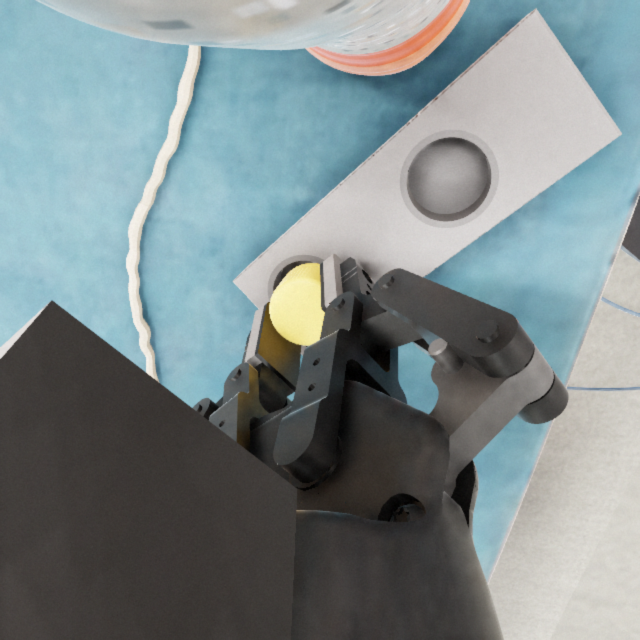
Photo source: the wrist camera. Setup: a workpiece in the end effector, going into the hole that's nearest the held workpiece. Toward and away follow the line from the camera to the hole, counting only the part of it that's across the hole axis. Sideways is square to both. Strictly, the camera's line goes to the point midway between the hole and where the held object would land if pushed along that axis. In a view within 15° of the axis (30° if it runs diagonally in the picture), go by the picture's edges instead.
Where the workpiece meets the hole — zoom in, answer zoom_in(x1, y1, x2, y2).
zoom_in(250, 250, 390, 390)
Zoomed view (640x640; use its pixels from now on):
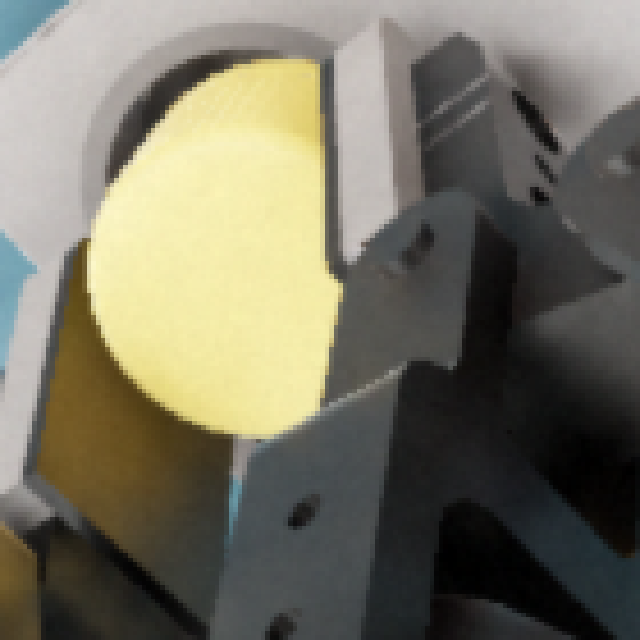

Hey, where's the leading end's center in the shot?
(290,213)

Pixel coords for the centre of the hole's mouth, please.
(260,202)

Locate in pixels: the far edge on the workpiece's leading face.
(218,337)

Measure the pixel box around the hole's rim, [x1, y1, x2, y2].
[105, 49, 419, 346]

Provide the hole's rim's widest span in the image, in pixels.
322 px

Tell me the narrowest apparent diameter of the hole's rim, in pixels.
288 px

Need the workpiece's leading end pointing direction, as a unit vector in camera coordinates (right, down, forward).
[0.17, -0.36, 0.92]

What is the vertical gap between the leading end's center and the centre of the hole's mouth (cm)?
0.30 cm

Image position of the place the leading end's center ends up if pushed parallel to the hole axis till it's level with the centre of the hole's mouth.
(297,201)

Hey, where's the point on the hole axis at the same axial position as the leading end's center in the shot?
(253,214)

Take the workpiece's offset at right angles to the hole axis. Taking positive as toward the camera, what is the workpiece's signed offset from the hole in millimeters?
+2.0 mm

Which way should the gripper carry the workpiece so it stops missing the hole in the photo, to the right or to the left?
It should carry it to the left.

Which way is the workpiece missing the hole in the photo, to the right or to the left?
It's missing it to the right.
